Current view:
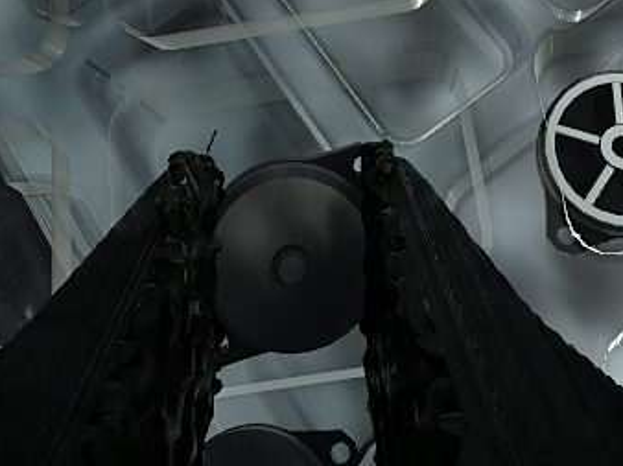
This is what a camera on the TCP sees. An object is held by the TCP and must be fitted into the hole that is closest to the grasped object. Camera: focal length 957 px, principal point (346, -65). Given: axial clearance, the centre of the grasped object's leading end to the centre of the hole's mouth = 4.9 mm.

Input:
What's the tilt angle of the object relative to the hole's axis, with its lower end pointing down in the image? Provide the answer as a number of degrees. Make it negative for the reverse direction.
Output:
-18.6
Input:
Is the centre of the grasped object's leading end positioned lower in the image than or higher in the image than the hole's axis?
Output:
lower
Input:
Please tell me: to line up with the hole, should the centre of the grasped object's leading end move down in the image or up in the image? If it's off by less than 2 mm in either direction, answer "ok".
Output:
up
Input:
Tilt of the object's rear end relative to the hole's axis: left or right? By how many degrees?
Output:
9.0 degrees right
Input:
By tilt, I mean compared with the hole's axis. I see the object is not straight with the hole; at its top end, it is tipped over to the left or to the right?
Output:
It is tipped to the right.
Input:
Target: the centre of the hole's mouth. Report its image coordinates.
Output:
(297, 180)
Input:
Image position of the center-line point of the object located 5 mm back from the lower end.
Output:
(291, 259)
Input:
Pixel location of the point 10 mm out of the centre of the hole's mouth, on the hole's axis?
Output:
(282, 163)
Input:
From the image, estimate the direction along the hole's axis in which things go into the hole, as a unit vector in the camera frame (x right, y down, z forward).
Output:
[0.10, 0.40, 0.91]
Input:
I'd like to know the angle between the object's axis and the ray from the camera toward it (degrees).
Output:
12.8
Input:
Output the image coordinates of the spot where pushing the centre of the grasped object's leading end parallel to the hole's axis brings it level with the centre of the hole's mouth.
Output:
(298, 252)
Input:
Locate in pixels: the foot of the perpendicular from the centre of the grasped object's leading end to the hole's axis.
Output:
(290, 172)
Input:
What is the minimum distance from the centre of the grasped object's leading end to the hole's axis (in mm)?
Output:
8
